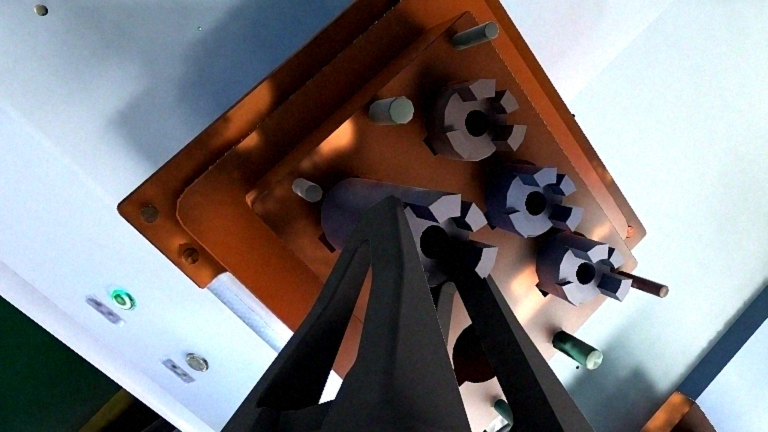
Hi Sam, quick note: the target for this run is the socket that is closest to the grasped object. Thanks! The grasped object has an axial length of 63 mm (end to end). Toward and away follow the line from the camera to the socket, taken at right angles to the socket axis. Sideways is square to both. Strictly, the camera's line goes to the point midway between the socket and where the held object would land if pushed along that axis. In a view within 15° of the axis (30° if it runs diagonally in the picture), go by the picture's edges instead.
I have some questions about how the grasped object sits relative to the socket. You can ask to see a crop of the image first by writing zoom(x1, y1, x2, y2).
zoom(240, 60, 510, 330)
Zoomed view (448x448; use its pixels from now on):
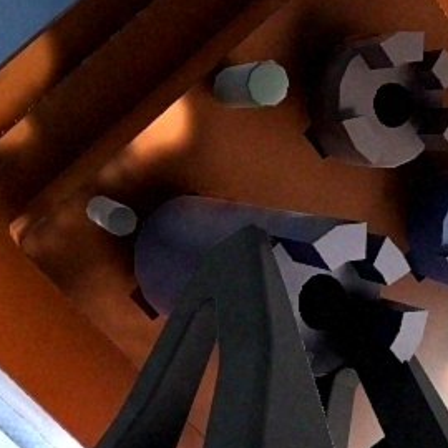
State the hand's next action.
Swing the grasped object's back end 5 degrees down in the image and 9 degrees towards the camera, pivoting on its leading end. Move the grasped object 3 mm away from the camera. Then guide it straight in.
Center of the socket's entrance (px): (193, 259)
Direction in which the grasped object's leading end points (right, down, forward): [-0.49, -0.14, 0.86]
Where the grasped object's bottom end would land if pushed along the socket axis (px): (183, 255)
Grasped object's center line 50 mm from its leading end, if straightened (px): (268, 302)
